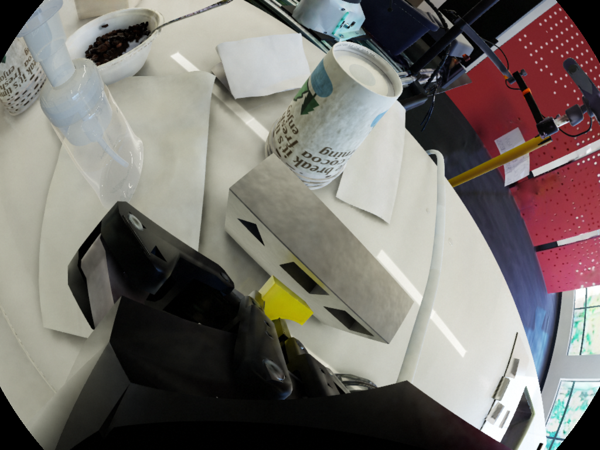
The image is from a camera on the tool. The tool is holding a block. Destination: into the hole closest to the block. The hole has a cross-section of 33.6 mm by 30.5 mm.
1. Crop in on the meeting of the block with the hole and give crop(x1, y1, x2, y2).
crop(250, 250, 350, 350)
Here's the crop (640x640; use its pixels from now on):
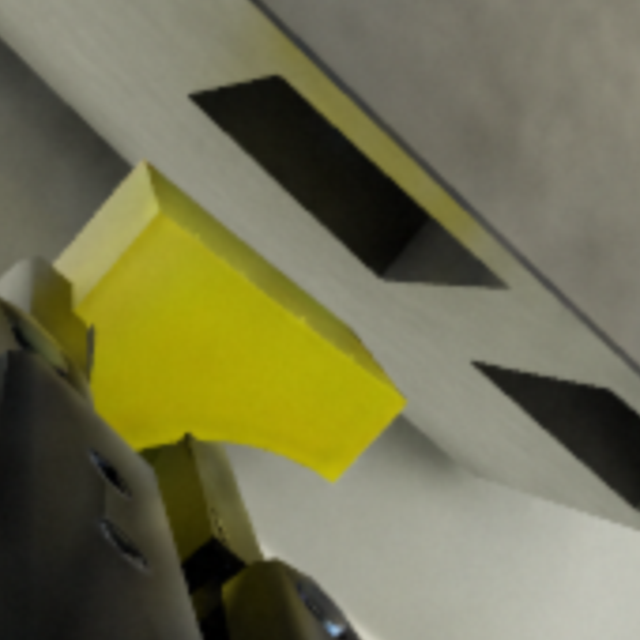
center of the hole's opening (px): (336, 187)
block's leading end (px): (268, 268)
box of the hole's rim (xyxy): [186, 67, 514, 292]
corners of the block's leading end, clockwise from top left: (148, 150), (353, 317), (411, 405), (160, 204)
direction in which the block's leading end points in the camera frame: [0.65, -0.75, 0.14]
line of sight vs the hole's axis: 76.0°
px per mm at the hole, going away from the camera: 2.4
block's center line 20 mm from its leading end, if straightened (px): (135, 419)
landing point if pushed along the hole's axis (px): (334, 191)
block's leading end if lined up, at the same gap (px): (269, 265)

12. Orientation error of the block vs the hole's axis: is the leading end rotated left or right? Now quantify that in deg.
0.0°

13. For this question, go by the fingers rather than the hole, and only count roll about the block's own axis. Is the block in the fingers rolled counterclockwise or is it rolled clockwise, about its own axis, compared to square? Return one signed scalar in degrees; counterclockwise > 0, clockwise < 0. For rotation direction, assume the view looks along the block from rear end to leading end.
0.9

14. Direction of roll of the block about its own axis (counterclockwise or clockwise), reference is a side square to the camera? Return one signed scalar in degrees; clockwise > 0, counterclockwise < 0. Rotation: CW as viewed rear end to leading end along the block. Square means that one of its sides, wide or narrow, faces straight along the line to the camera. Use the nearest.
13.1

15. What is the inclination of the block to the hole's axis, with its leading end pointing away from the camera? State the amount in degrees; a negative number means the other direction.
-15.6

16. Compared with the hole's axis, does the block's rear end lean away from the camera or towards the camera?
away

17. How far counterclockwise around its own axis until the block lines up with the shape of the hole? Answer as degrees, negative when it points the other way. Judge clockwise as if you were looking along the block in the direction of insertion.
-1.2
